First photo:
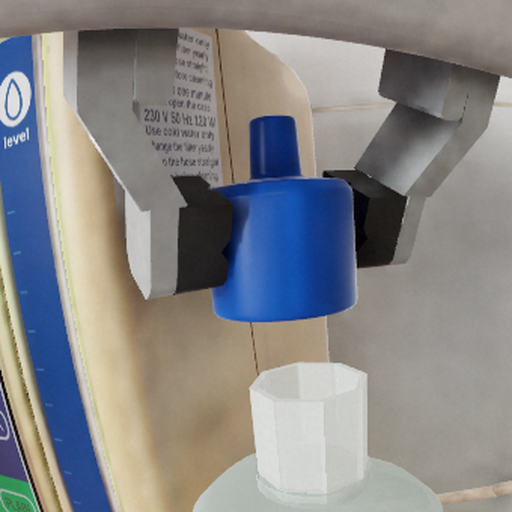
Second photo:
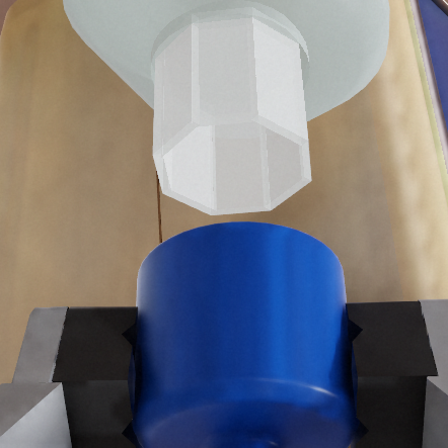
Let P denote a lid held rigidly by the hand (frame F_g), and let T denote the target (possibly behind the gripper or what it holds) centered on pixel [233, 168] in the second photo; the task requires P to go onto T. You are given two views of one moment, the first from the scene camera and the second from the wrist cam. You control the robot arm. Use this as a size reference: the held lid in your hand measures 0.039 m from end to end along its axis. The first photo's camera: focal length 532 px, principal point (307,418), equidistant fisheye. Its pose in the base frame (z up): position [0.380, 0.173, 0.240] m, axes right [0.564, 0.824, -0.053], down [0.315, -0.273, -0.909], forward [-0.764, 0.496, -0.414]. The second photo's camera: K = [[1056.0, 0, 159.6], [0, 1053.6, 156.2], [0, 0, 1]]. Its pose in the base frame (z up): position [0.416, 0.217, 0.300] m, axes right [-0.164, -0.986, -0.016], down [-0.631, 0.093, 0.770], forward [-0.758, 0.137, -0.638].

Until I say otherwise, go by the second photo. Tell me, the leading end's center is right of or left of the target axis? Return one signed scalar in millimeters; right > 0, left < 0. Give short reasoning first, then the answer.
Leading end at (239,276), target at (233,168)
Gap along the axis ≈ 13.7 mm
Pushed straight on, it lands at (236,200)
Its miss has a component of 2.5 px right
Scale that way ≈ 6.82 px/mm
Offset = 2.5 / 6.82 = 0.4 mm
=> 0.4
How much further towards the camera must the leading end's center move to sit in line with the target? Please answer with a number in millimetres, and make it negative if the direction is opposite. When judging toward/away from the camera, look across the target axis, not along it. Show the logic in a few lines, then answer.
The second photo: leading end at (239,276), target at (233,168)
The first photo: leading end at (285,306), target at (309,380)
Let g be the gap along the axis, d the offset away from the second photo's camera, and s the offset to the right in the second photo
s ≈ 0.4 mm
In the second photo it looks 15.5 mm out along the axis: 0.78 g + 0.63 d = 15.5
In the first photo it looks -4.0 mm across the axis (right is positive): -0.48 d - 0.88 s = -4.0
Solving: g = 13.7 mm, d = 7.6 mm
=> 7.6
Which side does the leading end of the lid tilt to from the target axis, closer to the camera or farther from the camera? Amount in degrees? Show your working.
Leading end at (239,276)
20 mm back along its center line: (244,408)
If it were straight, that would be at (244,406)
The difference has a component of 1.7 px farther from the camera
At about 3.5 px/mm, that's 1.7 / 3.5 = 0.5 mm
Its tail end leans asin(0.5 / 20) = 1° that way, so its leading end points closer to the camera
=> Closer, 1°
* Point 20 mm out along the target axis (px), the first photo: (303,280)
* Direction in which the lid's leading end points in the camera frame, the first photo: [0.06, 0.92, 0.39]
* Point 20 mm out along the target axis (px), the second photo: (237,285)
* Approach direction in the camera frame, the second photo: [0.02, -0.77, 0.64]
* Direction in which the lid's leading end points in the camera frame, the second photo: [0.02, -0.79, 0.62]
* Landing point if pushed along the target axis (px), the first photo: (289,370)
